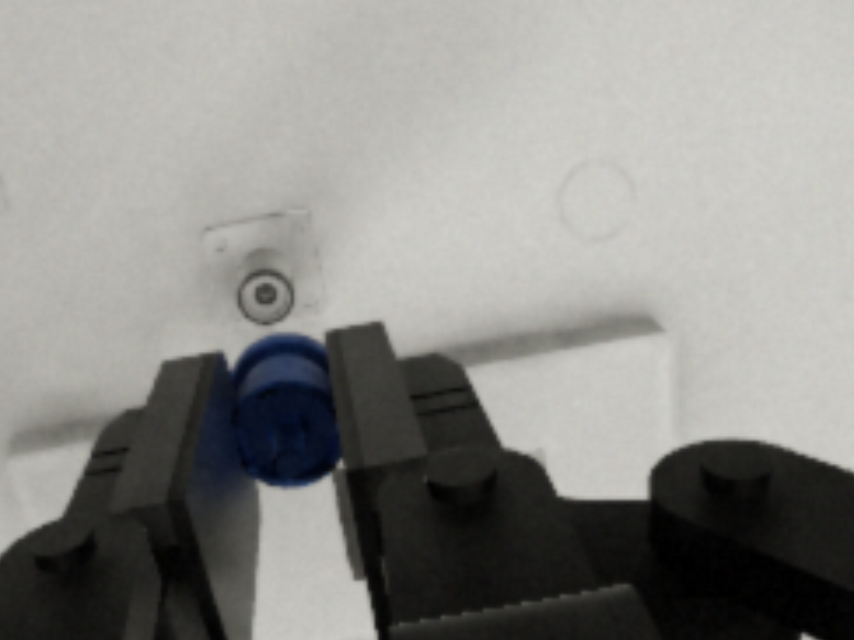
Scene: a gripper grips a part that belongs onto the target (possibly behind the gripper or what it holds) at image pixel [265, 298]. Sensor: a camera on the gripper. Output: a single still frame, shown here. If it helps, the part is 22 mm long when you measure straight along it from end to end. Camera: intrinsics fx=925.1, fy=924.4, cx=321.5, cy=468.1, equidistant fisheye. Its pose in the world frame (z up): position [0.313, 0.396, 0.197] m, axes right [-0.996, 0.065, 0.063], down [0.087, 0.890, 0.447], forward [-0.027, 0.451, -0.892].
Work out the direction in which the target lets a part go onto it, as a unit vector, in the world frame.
[0.00, 0.00, -1.00]
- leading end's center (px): (287, 385)
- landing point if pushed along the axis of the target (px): (283, 332)

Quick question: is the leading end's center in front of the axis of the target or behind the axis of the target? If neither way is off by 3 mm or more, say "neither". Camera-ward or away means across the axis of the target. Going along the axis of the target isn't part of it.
behind

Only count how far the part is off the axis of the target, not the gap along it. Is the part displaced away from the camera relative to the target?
Yes

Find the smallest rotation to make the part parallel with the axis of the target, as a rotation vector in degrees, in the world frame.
[1, -2, 0]
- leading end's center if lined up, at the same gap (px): (266, 346)

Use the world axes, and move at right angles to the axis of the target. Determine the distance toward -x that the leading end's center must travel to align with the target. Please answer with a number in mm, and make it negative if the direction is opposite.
-2.1
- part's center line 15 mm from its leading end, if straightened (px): (291, 434)
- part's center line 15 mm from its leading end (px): (287, 436)
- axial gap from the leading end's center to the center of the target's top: 21.7 mm
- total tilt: 1.9 degrees
